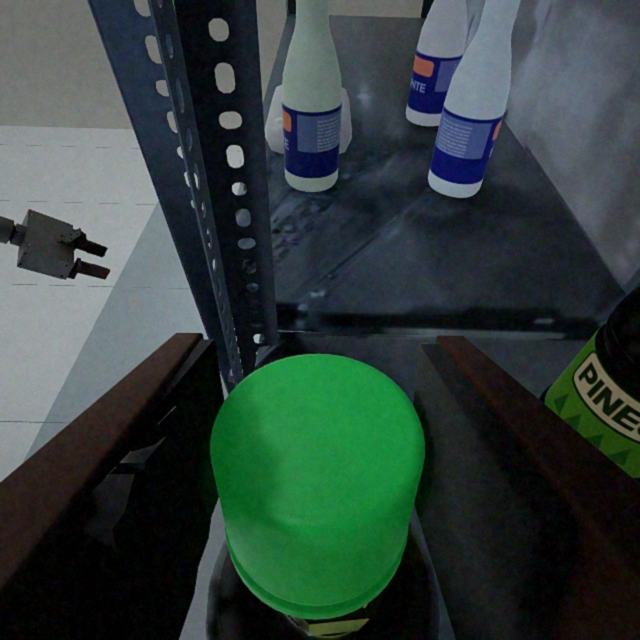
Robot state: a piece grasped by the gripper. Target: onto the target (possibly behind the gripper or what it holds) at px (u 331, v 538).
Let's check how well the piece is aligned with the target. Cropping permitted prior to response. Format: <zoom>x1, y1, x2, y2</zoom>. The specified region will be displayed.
<zoom>200, 350, 490, 640</zoom>
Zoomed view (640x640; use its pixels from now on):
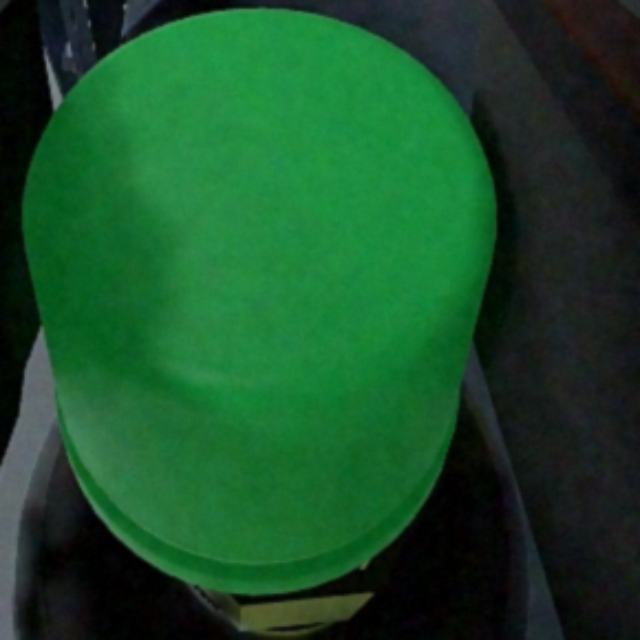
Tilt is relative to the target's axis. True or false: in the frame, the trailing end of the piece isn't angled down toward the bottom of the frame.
True
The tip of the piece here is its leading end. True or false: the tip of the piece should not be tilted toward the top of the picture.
False
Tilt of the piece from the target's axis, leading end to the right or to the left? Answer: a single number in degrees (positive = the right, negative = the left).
1
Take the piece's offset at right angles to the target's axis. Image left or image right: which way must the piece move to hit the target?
Image right
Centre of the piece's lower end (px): [257, 362]
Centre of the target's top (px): [291, 415]
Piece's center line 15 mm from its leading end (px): [259, 253]
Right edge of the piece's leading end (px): [452, 363]
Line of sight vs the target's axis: 14°
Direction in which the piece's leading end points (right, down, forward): [-0.01, 0.79, 0.62]
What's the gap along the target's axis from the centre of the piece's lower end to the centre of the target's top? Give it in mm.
Unclear from nearly end-on: roughly 2 to 13 mm. A side view would settle it.
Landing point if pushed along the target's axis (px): [256, 378]
